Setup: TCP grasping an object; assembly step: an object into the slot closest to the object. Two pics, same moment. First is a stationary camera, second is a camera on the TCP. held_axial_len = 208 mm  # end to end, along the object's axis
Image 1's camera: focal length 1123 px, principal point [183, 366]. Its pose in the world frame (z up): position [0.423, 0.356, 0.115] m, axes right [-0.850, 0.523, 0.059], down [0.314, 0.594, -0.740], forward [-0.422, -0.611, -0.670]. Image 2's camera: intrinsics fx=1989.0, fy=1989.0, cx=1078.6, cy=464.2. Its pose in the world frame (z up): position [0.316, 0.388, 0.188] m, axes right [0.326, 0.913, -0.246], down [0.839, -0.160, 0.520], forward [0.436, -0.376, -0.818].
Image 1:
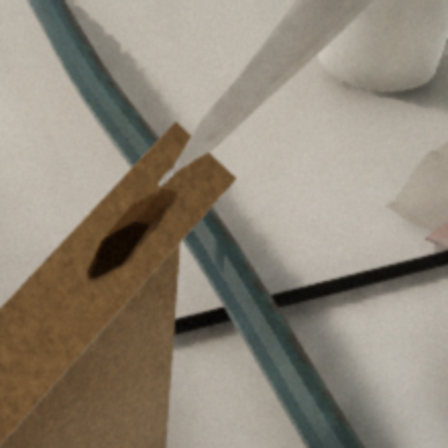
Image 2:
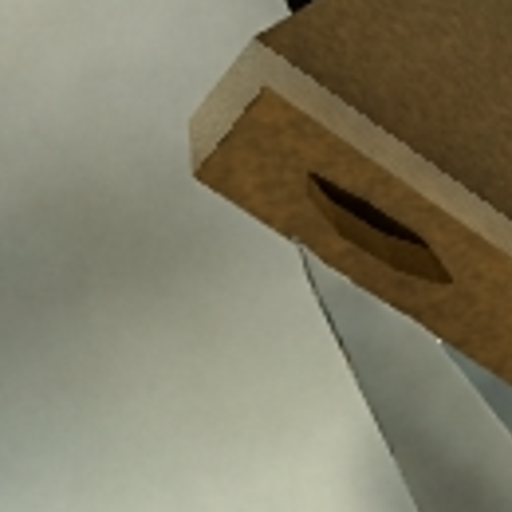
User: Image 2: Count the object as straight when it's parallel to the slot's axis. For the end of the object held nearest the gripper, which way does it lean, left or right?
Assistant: right
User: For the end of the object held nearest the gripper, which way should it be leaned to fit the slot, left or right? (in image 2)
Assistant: left
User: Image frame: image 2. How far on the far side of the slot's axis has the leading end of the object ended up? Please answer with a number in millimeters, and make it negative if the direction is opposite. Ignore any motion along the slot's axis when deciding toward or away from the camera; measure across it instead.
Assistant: -2
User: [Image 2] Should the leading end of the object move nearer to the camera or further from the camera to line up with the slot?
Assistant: Further
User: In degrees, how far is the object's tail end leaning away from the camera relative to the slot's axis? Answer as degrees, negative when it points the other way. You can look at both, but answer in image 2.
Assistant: 4
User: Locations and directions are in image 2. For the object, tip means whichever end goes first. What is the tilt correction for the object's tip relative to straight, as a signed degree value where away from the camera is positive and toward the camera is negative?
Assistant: +4°
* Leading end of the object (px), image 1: [204, 136]
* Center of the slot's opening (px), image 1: [130, 231]
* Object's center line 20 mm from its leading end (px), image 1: [262, 73]
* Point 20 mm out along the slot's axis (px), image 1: [177, 178]
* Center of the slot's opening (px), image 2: [377, 234]
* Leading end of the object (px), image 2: [362, 291]
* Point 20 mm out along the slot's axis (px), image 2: [398, 292]
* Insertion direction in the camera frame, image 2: [-0.39, -0.37, 0.84]
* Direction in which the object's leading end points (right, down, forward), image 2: [-0.47, -0.41, 0.78]
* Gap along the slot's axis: 25 mm
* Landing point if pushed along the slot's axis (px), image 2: [340, 219]
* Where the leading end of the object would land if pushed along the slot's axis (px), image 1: [143, 207]
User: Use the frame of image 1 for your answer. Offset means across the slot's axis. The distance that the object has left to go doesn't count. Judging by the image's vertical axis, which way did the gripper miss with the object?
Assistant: Up
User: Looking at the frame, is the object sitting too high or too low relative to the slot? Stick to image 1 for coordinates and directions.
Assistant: Too high
